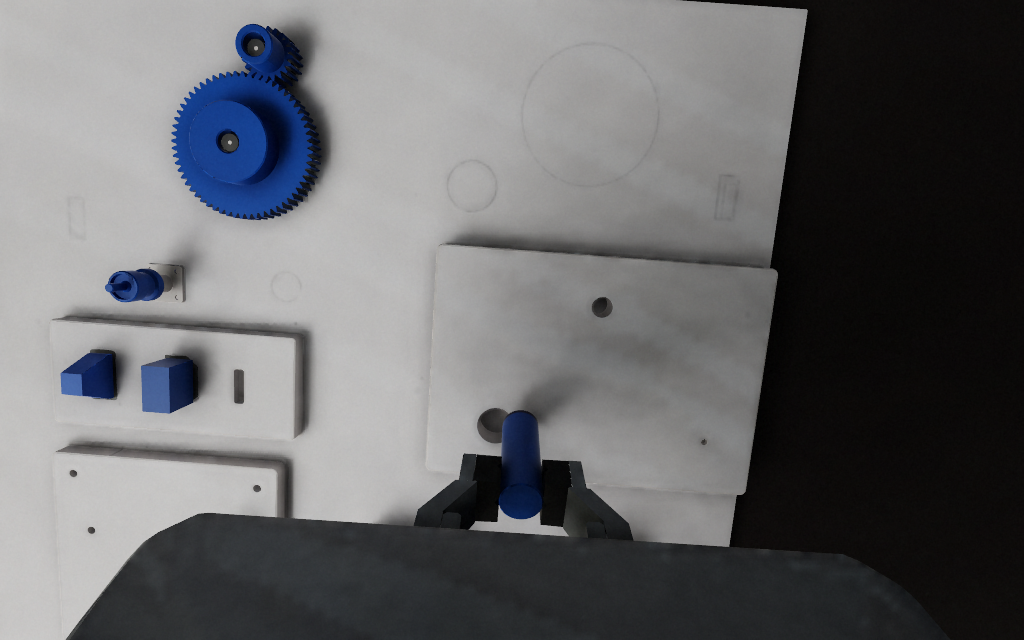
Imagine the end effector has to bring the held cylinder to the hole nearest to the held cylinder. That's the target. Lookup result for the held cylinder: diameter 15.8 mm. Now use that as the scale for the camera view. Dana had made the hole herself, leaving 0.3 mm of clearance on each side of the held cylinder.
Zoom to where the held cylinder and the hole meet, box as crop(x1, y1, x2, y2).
crop(450, 340, 620, 510)
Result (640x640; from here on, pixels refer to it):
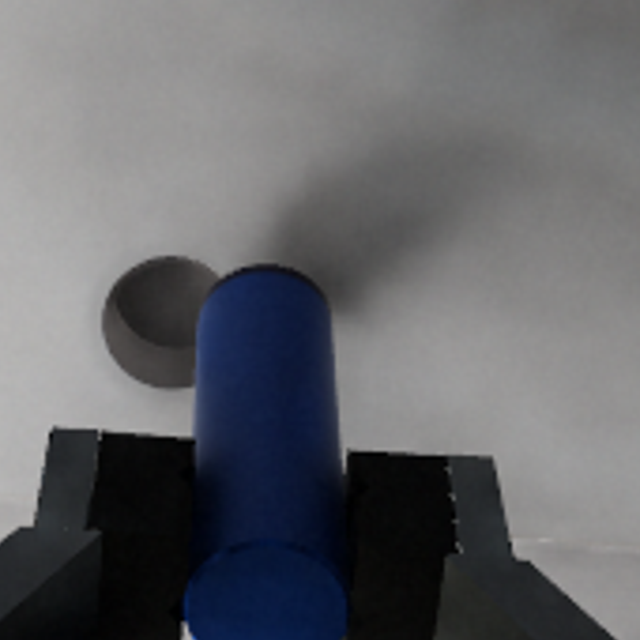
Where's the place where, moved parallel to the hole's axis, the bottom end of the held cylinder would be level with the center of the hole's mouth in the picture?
[265, 296]
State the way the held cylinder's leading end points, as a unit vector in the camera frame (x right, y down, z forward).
[0.01, -0.35, 0.94]
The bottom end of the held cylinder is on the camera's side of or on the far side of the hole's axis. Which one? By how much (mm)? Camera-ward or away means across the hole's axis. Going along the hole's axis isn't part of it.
camera's side, 4.4 mm
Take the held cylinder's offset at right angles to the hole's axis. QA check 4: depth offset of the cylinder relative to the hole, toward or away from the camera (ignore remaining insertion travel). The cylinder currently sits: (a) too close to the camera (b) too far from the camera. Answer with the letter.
a
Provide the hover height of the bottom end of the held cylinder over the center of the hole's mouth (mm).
8.4 mm
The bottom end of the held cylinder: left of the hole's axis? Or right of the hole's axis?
right
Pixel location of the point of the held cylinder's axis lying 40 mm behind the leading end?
[267, 546]
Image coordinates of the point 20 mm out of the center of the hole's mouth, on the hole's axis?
[162, 386]
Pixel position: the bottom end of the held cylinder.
[264, 320]
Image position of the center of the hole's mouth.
[171, 323]
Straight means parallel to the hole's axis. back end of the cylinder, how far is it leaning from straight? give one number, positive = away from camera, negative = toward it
+12.7°
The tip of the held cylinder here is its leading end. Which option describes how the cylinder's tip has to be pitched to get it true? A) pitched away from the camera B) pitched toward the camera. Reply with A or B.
A
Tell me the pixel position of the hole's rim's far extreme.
[166, 389]
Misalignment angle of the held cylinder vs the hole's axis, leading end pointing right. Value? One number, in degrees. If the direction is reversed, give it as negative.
-1.4
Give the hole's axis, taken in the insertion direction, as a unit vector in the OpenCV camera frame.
[0.02, -0.14, 0.99]
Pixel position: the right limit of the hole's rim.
[240, 329]
